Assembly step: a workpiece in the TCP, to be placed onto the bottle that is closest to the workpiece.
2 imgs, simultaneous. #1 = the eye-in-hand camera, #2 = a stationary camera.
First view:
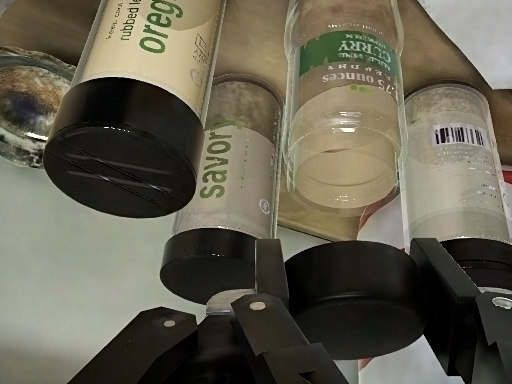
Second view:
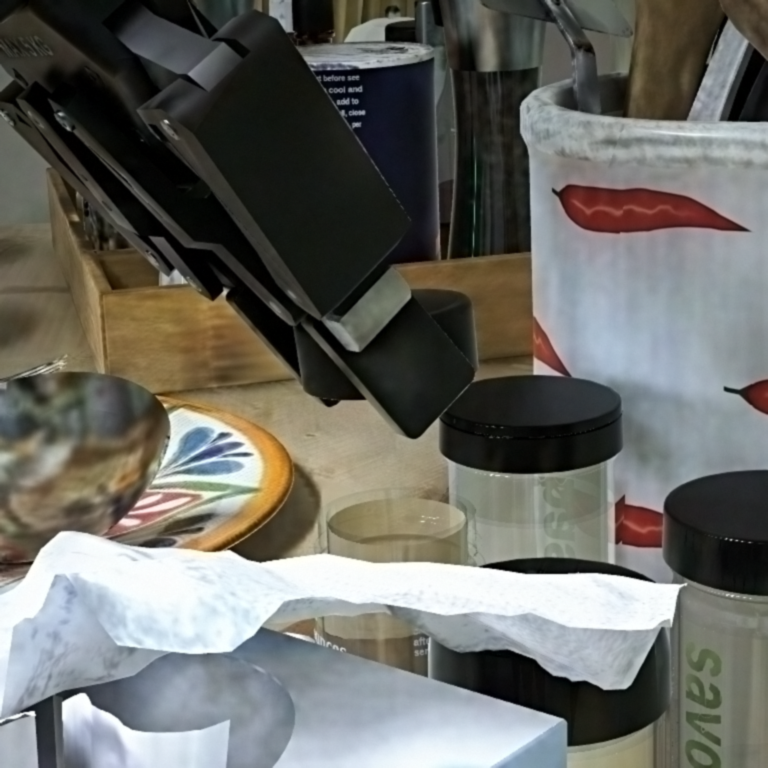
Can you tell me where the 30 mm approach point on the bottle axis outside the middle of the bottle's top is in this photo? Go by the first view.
(345, 269)
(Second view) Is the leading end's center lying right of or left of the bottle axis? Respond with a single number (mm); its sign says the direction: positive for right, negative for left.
-0.1
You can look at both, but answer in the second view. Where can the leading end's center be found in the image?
(390, 377)
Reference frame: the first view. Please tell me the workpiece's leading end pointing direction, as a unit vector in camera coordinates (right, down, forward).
[0.00, -0.79, 0.62]
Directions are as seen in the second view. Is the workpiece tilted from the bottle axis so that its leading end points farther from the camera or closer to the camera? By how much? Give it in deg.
3.0° closer
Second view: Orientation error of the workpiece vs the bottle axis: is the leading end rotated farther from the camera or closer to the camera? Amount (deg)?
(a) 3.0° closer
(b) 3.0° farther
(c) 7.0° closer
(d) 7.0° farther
a
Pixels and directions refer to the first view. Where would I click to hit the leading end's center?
(345, 278)
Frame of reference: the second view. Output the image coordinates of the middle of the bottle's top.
(396, 513)
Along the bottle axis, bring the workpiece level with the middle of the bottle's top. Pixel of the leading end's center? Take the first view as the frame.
(344, 185)
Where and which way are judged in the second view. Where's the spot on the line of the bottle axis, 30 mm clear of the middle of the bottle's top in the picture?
(391, 390)
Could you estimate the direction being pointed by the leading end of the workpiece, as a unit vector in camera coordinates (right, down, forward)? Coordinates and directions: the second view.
[0.12, 0.97, 0.23]
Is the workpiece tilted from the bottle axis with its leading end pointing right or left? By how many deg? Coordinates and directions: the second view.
4.9° right
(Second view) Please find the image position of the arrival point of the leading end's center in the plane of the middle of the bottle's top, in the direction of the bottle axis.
(396, 513)
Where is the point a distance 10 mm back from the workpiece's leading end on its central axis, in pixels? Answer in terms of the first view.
(349, 310)
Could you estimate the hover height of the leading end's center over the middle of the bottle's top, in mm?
33.1
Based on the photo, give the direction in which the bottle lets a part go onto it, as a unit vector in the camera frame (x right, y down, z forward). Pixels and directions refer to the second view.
[0.04, 0.96, 0.28]
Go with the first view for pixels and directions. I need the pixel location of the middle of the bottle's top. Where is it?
(344, 185)
